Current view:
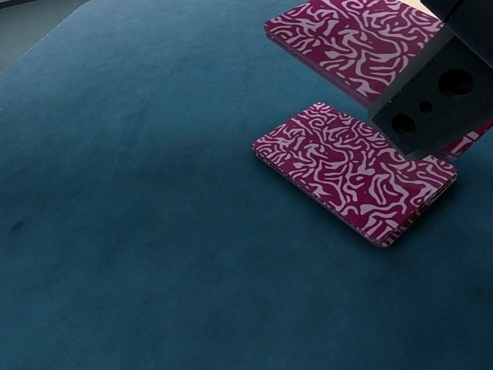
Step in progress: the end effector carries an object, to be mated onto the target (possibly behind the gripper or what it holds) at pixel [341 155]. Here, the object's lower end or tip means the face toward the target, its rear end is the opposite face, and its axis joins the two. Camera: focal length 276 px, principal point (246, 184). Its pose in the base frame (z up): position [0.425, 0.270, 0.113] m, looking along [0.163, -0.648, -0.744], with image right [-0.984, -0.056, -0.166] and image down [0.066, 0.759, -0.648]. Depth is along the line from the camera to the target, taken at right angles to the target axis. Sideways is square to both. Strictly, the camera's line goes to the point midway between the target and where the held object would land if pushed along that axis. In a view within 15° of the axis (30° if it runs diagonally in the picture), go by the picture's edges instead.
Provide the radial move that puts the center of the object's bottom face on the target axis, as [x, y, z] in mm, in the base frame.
[14.1, 3.3, 0.0]

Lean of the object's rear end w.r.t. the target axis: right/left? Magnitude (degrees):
right, 11°

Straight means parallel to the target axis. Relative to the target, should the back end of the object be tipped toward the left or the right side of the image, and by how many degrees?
Toward the left side, 11 degrees

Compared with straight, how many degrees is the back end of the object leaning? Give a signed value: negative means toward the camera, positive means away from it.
-8°

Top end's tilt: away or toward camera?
toward
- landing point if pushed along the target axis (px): (368, 148)
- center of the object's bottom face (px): (388, 57)

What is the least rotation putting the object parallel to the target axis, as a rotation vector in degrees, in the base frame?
[10, 8, 0]

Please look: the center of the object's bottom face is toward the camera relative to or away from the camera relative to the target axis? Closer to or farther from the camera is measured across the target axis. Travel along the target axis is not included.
away

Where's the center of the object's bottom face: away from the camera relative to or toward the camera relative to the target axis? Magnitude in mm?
away, 7.3 mm

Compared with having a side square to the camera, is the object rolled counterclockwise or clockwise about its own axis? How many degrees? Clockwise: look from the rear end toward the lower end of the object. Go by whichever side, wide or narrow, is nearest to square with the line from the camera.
clockwise, 24°
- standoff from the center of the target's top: 48.4 mm

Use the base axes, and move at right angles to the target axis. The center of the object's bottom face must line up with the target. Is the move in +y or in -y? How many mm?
+y, 3.3 mm

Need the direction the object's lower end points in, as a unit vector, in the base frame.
[0.15, -0.18, -0.97]

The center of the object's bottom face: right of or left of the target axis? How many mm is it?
right, 12.5 mm

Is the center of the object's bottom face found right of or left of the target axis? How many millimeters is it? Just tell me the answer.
right, 12.5 mm
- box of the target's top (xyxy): [248, 100, 460, 244]
